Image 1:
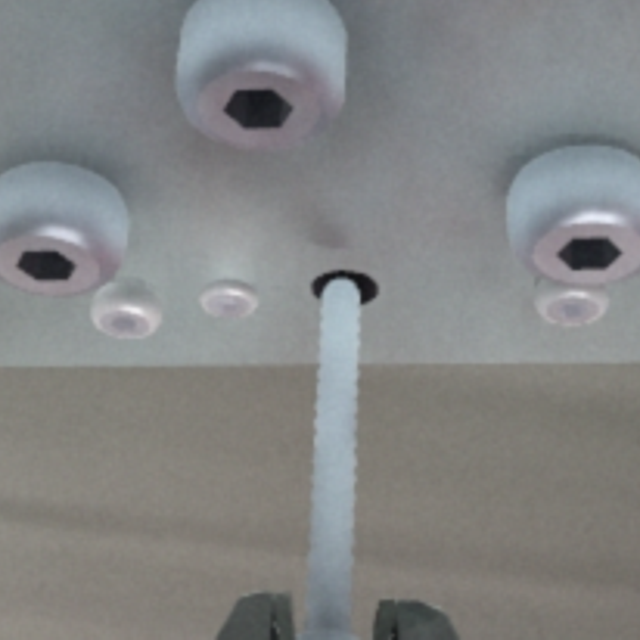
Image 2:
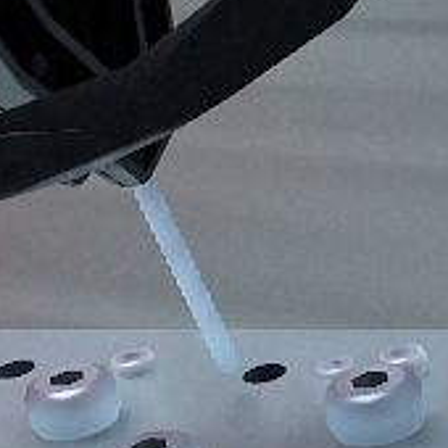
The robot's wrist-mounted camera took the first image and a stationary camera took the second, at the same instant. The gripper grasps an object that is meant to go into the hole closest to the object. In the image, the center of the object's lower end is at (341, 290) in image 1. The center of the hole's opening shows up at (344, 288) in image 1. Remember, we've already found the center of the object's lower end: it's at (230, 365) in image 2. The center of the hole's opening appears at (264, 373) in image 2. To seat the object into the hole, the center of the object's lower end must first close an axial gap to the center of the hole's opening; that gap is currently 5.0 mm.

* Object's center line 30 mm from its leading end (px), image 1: (329, 575)
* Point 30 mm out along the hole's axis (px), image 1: (334, 616)
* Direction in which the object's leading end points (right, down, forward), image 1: [0.06, -0.51, 0.86]
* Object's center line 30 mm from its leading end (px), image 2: (148, 194)
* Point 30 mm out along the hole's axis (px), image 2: (219, 169)
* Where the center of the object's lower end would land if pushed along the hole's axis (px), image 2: (237, 399)
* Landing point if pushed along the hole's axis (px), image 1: (343, 241)
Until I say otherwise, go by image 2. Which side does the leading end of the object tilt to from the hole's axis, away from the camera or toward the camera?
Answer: Away
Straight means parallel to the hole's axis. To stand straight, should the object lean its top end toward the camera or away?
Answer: away
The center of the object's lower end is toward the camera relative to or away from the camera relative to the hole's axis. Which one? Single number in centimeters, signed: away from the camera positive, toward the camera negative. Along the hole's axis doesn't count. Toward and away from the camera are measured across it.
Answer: -0.6
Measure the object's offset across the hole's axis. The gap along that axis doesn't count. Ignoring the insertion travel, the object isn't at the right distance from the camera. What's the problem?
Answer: It's too close to the camera.
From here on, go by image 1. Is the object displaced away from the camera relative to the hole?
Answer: No
